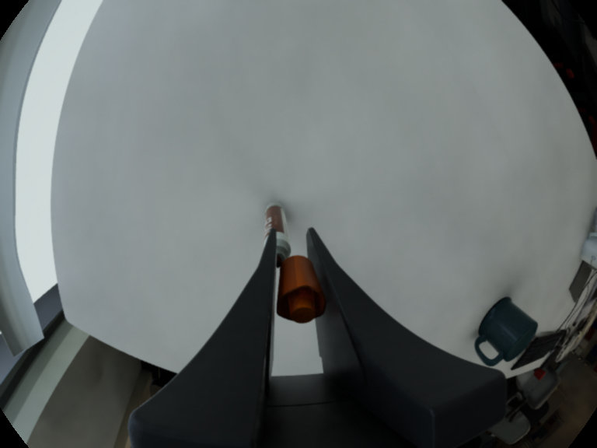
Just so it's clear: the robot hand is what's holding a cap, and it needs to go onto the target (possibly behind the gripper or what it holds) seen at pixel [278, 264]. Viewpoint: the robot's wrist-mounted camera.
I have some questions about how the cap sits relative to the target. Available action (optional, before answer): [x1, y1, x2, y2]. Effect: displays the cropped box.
[220, 220, 350, 350]
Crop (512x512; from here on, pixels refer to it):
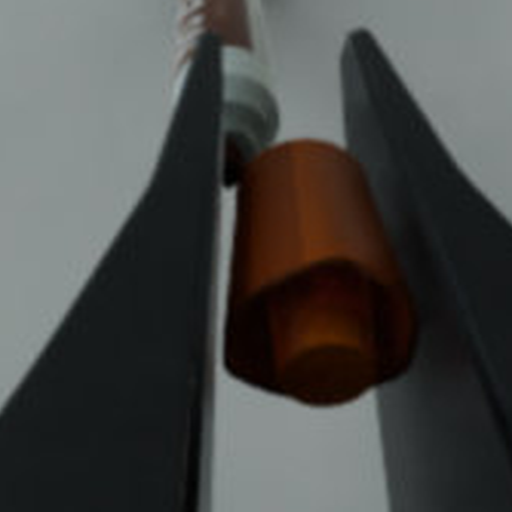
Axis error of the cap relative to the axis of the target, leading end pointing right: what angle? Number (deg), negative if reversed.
2.1
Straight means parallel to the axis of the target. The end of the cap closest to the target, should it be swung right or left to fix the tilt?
It should be swung left.
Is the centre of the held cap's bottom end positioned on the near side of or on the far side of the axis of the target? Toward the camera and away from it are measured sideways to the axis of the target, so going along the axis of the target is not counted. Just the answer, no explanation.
near side
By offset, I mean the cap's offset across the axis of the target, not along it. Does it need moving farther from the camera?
Yes.
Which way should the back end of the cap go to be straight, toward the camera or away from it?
Toward the camera, by 7.6°.
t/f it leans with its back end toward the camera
false
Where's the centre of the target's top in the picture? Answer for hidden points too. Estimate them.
[230, 176]
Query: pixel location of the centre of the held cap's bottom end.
[302, 192]
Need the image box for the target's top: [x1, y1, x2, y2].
[212, 160, 248, 192]
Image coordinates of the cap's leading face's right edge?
[368, 184]
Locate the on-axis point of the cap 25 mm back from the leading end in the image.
[323, 348]
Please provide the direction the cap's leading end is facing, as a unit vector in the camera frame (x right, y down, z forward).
[-0.09, -0.44, 0.89]
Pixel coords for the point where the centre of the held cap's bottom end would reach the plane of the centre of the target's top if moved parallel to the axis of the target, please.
[284, 107]
